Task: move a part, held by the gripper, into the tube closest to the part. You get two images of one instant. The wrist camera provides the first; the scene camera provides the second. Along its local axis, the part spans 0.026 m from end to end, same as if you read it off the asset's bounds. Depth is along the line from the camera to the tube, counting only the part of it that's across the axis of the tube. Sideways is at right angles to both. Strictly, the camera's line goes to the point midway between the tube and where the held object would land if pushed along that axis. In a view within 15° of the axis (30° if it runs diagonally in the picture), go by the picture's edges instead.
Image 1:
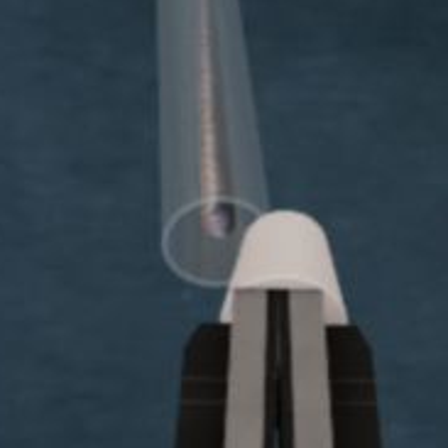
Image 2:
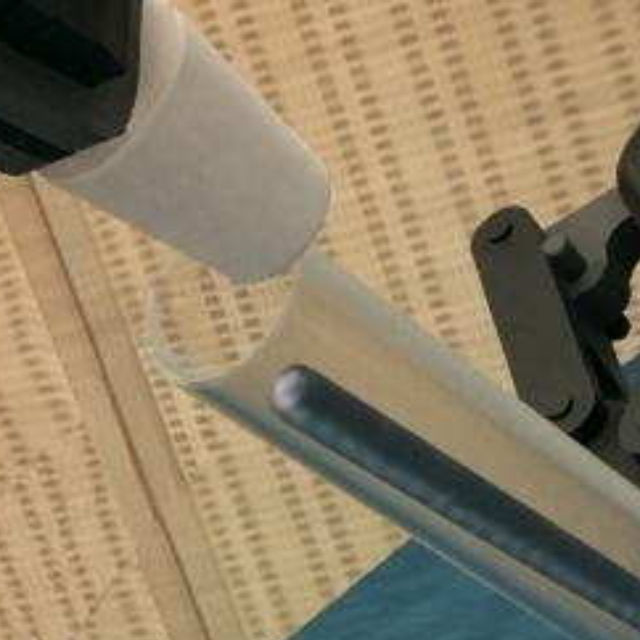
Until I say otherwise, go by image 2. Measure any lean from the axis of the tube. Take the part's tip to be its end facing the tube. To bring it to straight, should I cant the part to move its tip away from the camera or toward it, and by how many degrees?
Tip away from the camera, 9°
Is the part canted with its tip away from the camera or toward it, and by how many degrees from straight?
Tip toward the camera, 9°
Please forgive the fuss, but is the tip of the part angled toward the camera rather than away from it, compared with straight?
Yes
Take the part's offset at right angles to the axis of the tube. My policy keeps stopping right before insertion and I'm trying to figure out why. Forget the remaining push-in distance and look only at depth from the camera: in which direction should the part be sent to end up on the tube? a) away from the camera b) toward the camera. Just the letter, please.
a
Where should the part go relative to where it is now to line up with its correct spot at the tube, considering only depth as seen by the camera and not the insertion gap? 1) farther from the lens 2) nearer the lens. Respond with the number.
1
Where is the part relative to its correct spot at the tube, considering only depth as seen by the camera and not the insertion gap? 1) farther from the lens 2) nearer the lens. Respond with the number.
2
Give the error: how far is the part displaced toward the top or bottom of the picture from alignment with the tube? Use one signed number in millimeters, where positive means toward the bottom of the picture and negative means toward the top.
-10 mm
